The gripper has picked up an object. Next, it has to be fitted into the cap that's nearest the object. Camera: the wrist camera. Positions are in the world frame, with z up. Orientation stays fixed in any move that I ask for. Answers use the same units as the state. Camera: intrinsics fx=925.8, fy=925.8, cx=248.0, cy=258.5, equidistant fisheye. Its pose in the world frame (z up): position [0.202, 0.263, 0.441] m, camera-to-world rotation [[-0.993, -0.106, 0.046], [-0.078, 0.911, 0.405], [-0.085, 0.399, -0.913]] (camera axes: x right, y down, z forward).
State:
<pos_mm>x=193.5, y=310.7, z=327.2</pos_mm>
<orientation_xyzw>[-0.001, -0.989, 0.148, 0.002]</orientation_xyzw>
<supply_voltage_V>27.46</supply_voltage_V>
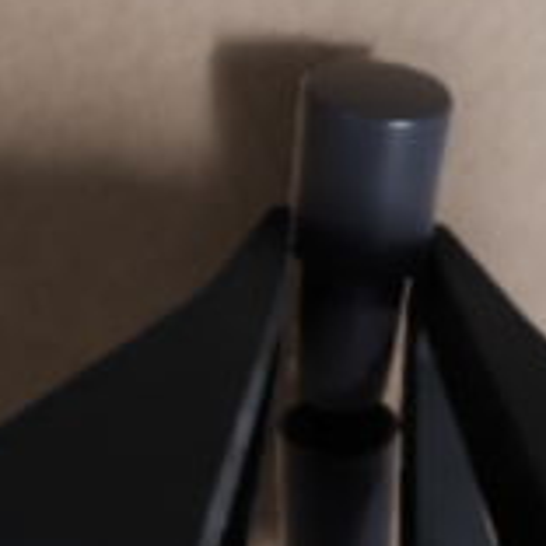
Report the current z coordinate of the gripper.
327.2
